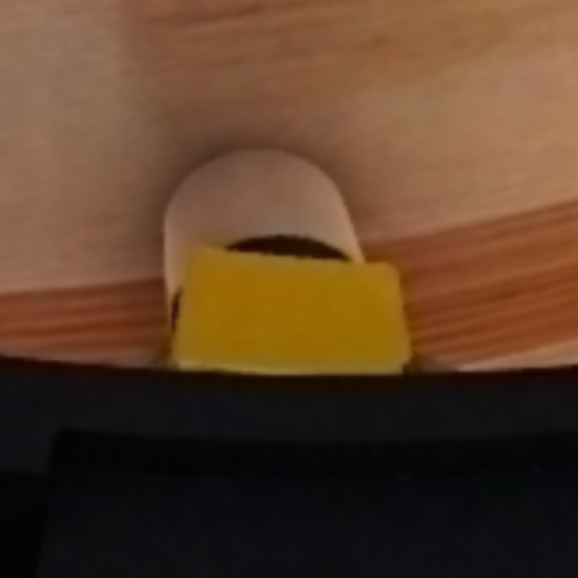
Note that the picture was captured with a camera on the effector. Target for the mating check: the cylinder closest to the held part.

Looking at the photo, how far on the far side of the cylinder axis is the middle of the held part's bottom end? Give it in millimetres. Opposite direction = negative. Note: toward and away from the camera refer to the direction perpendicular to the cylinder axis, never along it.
-0.4
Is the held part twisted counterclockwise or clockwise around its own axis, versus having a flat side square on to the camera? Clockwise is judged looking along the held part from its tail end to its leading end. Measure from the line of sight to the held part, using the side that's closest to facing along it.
clockwise
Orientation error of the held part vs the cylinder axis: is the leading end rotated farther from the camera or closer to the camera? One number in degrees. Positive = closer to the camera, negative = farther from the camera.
-2
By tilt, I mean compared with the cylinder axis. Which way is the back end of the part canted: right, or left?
It's canted left.
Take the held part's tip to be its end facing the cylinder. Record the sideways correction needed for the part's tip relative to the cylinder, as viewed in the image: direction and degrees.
Left, 7°
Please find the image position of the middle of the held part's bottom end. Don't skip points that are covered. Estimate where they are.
x=281, y=340
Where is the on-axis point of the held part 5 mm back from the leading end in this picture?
x=281, y=359
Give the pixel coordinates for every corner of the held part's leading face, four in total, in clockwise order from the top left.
x=188, y=244, x=397, y=263, x=368, y=424, x=172, y=407
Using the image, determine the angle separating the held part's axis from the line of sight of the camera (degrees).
34
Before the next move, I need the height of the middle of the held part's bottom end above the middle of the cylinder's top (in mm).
6.5
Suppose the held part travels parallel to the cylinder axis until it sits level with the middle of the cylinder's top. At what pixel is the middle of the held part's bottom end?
x=276, y=316
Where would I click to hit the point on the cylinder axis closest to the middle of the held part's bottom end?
x=278, y=343
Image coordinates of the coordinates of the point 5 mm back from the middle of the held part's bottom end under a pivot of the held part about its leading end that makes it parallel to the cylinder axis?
x=285, y=359
